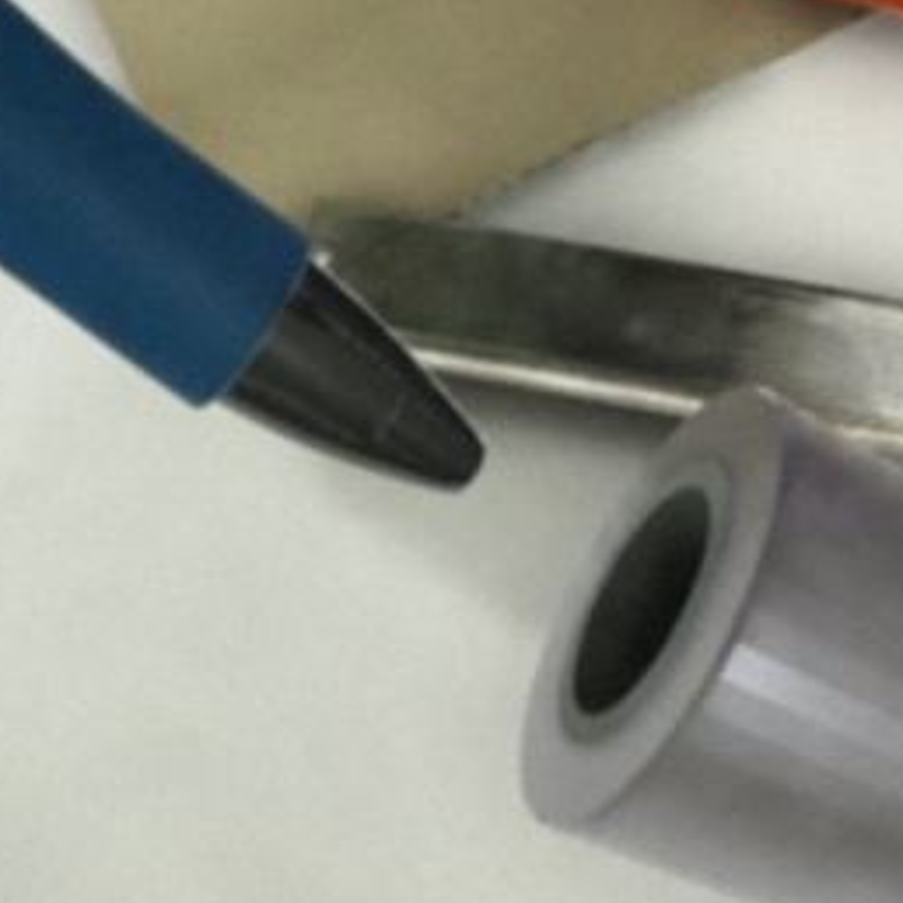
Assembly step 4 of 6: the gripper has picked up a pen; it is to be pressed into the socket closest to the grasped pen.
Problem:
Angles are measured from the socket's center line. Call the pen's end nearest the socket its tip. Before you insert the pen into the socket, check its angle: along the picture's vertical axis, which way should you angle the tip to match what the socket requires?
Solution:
Up
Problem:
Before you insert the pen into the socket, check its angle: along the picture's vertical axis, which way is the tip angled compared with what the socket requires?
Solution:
Down
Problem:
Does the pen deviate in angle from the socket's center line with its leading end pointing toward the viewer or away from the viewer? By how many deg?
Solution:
away, 11.9°
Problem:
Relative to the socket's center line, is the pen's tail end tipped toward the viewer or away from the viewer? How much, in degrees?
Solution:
toward, 11.9°
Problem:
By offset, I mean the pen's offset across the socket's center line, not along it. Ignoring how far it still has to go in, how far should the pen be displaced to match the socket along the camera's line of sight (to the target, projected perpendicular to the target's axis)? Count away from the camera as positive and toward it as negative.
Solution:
+7 mm
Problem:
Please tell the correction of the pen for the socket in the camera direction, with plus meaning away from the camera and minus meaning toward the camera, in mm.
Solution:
+7 mm
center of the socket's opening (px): (638,599)
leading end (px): (468,469)
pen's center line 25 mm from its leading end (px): (114,220)
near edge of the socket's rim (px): (678,621)
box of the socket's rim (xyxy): [573, 485, 710, 715]
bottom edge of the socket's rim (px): (580,712)
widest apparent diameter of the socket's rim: 256 px
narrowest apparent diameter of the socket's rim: 84 px
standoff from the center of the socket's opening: 16 mm
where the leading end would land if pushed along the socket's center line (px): (688,587)
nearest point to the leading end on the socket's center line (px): (435,490)
